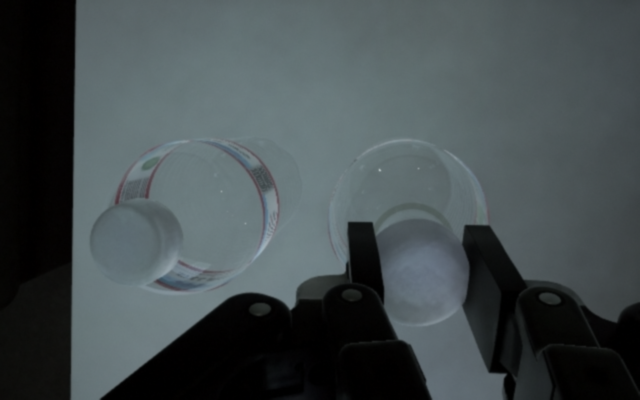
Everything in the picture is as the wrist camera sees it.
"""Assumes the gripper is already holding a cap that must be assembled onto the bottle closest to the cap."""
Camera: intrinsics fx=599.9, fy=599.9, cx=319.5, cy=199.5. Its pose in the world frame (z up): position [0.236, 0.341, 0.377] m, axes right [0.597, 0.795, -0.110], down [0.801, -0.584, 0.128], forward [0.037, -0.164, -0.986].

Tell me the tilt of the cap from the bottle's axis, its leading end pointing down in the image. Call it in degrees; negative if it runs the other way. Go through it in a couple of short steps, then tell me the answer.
Leading end at (414, 263)
10 mm back along its center line: (419, 282)
If it were straight, that would be at (415, 272)
The difference has a component of 10.1 px down in the image
At about 3.68 px/mm, that's 10.1 / 3.68 = 2.7 mm
Its tail end leans asin(2.7 / 10) = 16° that way, so its leading end points up in the image
=> -16

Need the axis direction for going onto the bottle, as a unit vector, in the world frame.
[0.00, 0.00, -1.00]

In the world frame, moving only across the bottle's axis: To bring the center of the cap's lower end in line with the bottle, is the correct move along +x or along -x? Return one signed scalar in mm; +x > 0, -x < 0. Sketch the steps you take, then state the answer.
Move right ≈ 0.5 mm, along [0.60, 0.80, 0.00]
Move down in the image ≈ 0.3 mm, along [0.80, -0.60, 0.00]
x: 0.5 × 0.6 + 0.3 × 0.8 = 0.5 mm
=> 0.5

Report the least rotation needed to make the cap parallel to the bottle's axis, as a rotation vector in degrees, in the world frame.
[-5, -16, 0]

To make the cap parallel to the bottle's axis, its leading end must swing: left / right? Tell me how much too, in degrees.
5 degrees right

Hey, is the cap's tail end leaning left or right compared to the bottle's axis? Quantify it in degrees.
5 degrees right

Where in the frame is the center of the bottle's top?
(413, 252)

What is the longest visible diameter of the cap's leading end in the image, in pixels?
102

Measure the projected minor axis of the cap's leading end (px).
88

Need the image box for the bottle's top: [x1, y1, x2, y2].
[376, 215, 450, 287]

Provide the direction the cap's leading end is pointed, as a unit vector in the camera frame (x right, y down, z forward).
[0.01, -0.39, 0.92]

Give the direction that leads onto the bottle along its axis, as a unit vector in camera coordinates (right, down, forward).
[0.11, -0.13, 0.99]

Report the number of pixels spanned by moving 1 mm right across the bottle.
3.3

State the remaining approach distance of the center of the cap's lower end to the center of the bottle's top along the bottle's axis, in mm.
Unclear when looking along the axis: about 4 to 24 mm. A side view would settle it.

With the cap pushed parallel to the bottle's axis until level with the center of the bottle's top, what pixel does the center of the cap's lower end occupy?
(411, 251)

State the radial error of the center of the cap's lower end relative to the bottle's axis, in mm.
0.6

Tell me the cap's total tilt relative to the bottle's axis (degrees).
17
